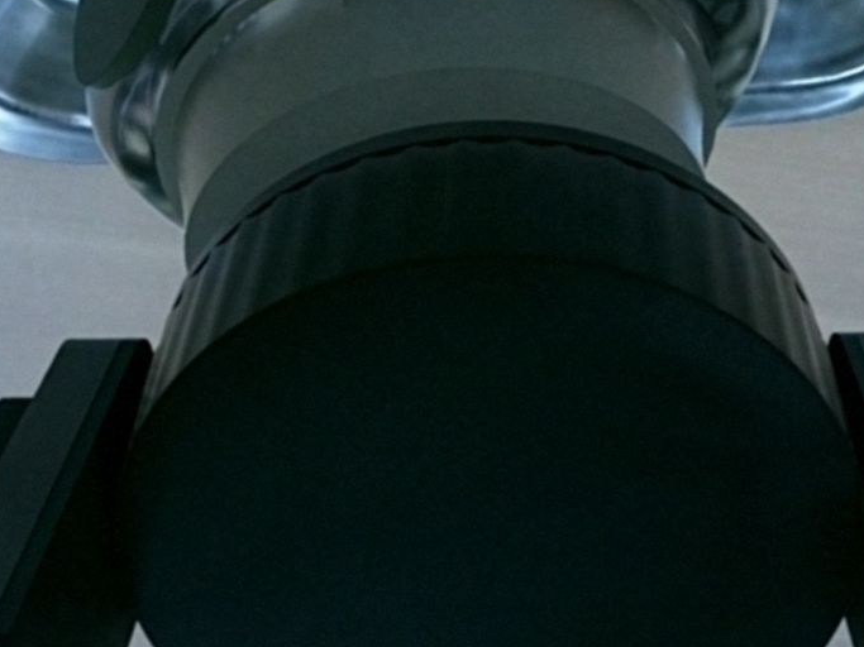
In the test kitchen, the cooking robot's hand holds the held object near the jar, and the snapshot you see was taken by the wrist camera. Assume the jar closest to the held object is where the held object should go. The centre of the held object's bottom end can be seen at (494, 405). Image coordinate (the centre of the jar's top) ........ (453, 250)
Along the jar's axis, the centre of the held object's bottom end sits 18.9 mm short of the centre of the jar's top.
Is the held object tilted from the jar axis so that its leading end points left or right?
Right
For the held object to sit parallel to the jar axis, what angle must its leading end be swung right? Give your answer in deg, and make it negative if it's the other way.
-5.1
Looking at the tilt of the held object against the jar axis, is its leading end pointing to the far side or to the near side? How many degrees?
18.6° to the far side
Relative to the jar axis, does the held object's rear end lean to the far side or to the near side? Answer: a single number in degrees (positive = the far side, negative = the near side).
-18.6
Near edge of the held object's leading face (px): (479, 118)
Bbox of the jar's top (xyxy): [183, 66, 711, 392]
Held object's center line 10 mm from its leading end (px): (493, 480)
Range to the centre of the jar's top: 14.5 cm
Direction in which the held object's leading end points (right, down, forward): [-0.03, -0.48, 0.88]
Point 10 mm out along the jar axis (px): (460, 330)
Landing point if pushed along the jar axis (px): (478, 248)
